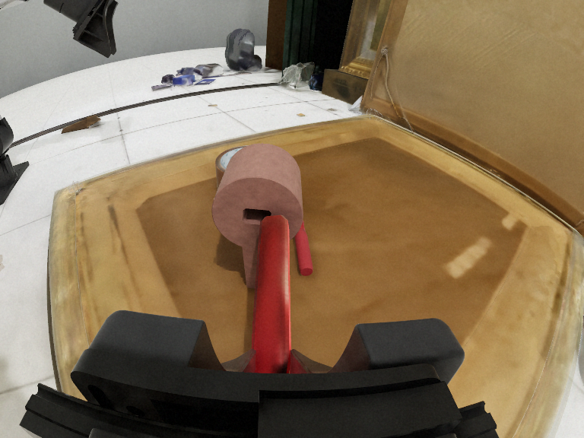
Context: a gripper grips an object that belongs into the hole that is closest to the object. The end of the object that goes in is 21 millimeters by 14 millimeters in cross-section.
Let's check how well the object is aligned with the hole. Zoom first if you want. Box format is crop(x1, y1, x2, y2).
crop(220, 210, 340, 330)
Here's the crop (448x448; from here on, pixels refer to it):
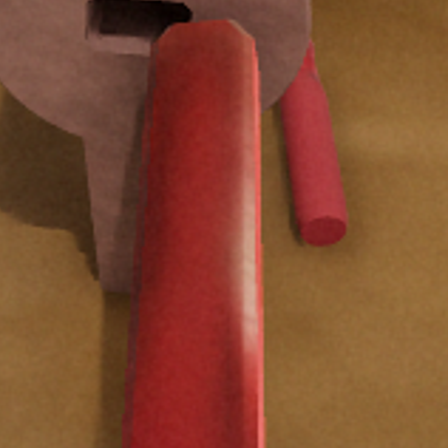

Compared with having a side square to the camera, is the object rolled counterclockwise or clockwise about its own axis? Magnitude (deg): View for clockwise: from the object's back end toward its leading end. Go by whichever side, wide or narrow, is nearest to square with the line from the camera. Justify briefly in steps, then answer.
Across its leading end, its midline runs from (171, 41) to (240, 36)
Square to the camera, that would run from (171, 36) to (241, 40)
So it's rolled about 10° counterclockwise
Answer: counterclockwise, 10 degrees

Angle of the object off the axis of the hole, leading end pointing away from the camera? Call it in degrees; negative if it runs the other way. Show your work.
If it were straight, the object would be seen about 38° from end-on
It's seen about 45° from end-on
Its back end leans 45 - 38 = 7° away from the camera, so its leading end points towards the camera
Answer: -7

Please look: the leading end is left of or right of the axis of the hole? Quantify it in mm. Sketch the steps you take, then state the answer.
Leading end at (206, 38), hole at (138, 27)
Gap along the axis ≈ 2.3 mm
Pushed straight in, it lands at (206, 31)
Its miss has a component of 68.5 px right
Scale that way ≈ 4.83 px/mm
Offset = 68.5 / 4.83 = 14.2 mm
Answer: right, 14.2 mm

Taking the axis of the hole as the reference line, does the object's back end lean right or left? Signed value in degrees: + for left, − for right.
-1

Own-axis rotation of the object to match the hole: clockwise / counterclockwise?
clockwise

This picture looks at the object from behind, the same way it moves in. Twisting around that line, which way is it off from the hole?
Counterclockwise.

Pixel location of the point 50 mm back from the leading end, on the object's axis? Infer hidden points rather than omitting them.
(197, 242)

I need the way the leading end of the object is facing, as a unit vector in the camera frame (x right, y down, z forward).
[-0.01, -0.70, 0.71]

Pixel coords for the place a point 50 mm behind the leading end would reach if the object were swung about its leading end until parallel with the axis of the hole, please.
(194, 221)
